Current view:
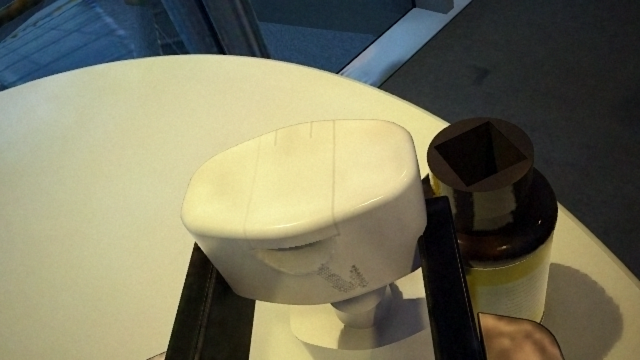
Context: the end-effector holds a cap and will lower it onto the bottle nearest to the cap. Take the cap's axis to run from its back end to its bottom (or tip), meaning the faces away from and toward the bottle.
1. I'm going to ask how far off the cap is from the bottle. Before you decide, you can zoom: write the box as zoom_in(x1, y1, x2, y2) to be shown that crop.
zoom_in(170, 10, 520, 360)
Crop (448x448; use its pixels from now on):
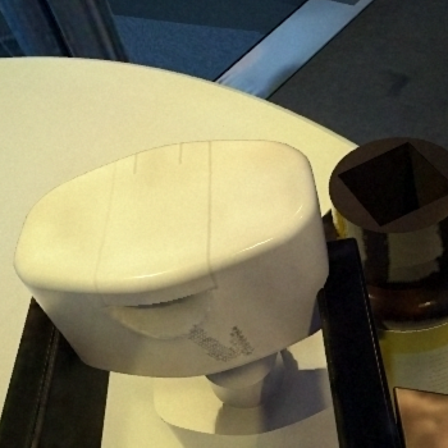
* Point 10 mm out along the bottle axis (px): (227, 327)
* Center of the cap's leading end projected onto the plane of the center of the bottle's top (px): (241, 392)
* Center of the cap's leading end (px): (199, 300)
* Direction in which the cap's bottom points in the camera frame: [0.28, 0.70, 0.66]
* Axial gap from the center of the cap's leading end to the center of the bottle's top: 36 mm

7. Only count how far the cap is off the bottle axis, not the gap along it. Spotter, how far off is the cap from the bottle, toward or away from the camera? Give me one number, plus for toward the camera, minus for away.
+10 mm

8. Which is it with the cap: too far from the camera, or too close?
Too close to the camera, 10 mm.
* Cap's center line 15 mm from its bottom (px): (173, 242)
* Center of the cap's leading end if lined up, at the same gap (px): (195, 255)

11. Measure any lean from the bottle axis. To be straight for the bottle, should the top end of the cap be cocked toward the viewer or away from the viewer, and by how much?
Toward the viewer, 4°

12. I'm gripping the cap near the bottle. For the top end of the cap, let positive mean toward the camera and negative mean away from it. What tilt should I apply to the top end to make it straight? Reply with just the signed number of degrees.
4
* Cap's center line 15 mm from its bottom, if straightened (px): (174, 247)
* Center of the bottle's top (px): (237, 350)
